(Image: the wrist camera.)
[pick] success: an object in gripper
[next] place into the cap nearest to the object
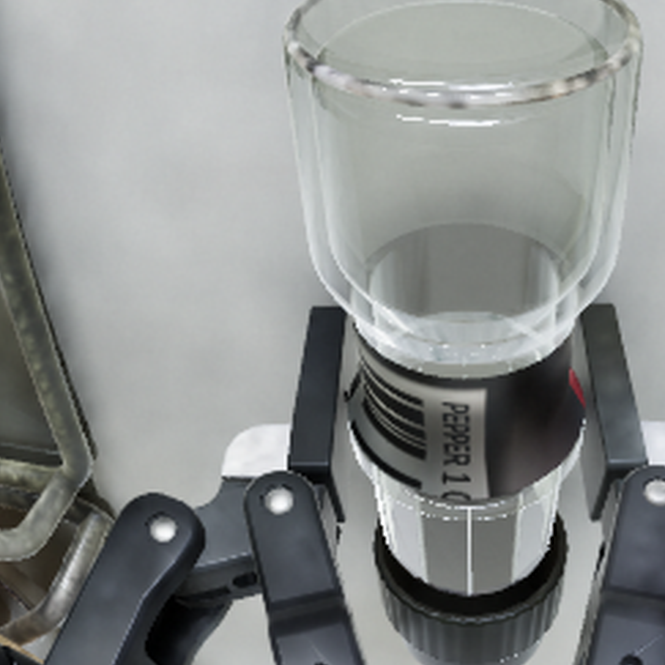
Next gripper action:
Tilt the object's tail end 4 degrees to the far side, pivoting on its leading end. Shift the object 2.3 mm to the near side. Then push it straight in.
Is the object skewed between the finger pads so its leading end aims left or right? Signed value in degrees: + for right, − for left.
1
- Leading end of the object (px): [468, 523]
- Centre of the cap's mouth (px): [470, 540]
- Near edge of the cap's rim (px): [471, 616]
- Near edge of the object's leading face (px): [469, 596]
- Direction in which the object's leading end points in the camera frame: [-0.02, 0.81, 0.58]
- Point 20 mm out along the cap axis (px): [469, 485]
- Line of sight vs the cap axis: 34 degrees
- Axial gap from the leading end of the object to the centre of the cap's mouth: 3.5 mm
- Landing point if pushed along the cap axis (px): [468, 532]
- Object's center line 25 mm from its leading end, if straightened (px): [467, 450]
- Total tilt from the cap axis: 4 degrees
